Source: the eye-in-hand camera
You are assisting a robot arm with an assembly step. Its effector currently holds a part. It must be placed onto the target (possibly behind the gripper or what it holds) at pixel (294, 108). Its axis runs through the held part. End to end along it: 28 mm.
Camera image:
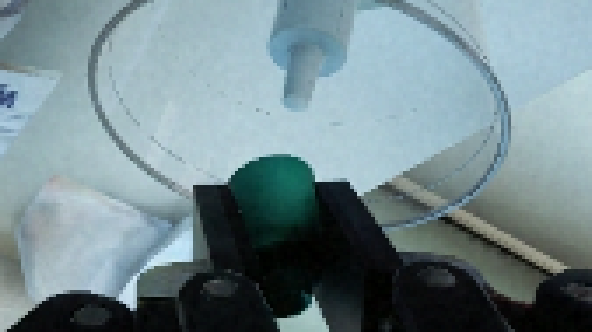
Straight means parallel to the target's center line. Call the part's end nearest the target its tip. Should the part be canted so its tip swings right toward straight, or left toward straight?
Right
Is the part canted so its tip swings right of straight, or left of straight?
Left
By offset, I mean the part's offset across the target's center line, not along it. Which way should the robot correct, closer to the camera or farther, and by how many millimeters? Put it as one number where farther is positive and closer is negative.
+9 mm
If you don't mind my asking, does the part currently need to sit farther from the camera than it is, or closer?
farther
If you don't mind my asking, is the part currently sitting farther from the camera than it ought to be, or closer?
closer
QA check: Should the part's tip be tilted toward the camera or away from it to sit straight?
The tip should be tilted 7.8° toward the camera.
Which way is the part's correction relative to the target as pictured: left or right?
Right
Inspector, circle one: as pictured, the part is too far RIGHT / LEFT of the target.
Left
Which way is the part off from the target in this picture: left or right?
left
